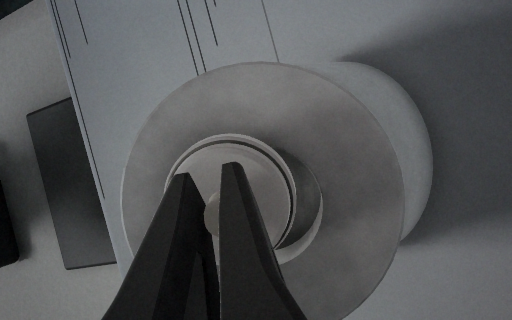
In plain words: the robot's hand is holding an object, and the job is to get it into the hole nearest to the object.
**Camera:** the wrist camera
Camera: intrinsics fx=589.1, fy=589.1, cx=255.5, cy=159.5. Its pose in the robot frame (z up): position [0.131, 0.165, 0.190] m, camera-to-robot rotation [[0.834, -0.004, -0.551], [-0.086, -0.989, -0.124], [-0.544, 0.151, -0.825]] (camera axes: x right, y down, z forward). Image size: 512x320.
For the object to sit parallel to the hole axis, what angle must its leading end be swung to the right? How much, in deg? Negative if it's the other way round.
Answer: 0

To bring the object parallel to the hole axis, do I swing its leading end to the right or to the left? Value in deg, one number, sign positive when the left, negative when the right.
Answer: 0

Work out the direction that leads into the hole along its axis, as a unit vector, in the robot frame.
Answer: [-0.48, 0.00, -0.88]

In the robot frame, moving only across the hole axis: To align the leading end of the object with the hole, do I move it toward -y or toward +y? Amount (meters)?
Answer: -y, 0.004 m

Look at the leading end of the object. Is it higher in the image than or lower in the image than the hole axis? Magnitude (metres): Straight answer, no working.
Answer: higher, 0.004 m

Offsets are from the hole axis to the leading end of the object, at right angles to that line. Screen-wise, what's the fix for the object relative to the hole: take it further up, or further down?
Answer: Take it further down on the screen.

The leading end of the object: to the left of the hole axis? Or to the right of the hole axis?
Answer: left

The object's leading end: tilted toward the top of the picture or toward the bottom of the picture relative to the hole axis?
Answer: up

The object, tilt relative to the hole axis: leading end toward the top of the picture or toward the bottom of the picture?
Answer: up
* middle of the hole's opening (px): [259, 206]
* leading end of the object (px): [231, 196]
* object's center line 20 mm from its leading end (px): [220, 222]
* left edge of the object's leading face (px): [167, 196]
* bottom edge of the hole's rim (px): [259, 267]
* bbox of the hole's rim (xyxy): [197, 144, 322, 267]
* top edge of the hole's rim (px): [259, 144]
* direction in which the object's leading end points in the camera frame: [0.07, -0.19, 0.98]
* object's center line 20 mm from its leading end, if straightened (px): [219, 216]
